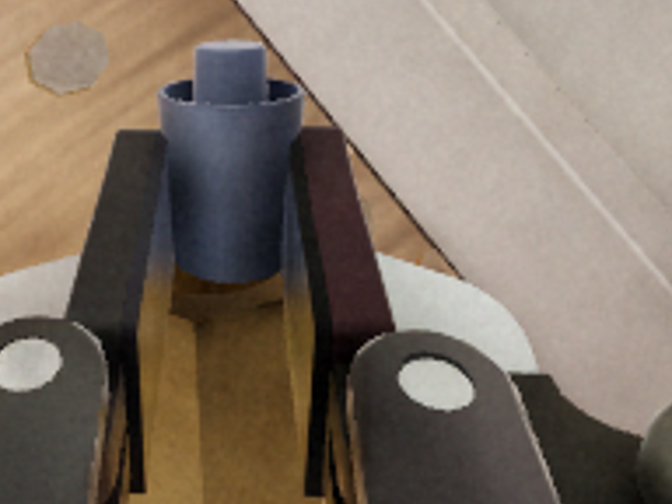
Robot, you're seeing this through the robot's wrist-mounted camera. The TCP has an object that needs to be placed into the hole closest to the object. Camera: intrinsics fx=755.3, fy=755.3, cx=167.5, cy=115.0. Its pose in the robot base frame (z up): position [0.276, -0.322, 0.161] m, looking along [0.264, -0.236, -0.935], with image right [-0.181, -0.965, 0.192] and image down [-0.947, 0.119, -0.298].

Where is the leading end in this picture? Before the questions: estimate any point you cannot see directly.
(231, 258)

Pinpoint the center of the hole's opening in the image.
(206, 257)

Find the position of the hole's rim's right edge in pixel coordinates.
(283, 254)

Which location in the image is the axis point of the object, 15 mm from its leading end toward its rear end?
(230, 148)

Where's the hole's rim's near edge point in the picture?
(206, 294)

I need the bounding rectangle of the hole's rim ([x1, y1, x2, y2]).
[130, 226, 283, 294]

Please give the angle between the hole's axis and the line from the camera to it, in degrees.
64

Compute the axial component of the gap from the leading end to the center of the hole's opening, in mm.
7

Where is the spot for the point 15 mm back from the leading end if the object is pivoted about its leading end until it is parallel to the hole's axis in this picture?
(227, 149)

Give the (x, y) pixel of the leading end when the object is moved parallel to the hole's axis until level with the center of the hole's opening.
(232, 307)

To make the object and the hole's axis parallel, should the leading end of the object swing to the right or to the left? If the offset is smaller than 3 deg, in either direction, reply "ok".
ok

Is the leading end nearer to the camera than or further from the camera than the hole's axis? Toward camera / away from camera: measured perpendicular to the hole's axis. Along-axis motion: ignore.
nearer

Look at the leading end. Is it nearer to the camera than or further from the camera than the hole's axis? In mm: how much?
15 mm nearer

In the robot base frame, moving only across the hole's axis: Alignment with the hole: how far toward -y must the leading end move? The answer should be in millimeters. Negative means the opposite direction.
1

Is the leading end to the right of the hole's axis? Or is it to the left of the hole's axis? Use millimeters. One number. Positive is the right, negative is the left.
3

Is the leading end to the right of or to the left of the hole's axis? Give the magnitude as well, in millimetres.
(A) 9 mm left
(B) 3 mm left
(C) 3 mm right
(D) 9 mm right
C

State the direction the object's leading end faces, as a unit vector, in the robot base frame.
[-0.86, 0.03, -0.51]
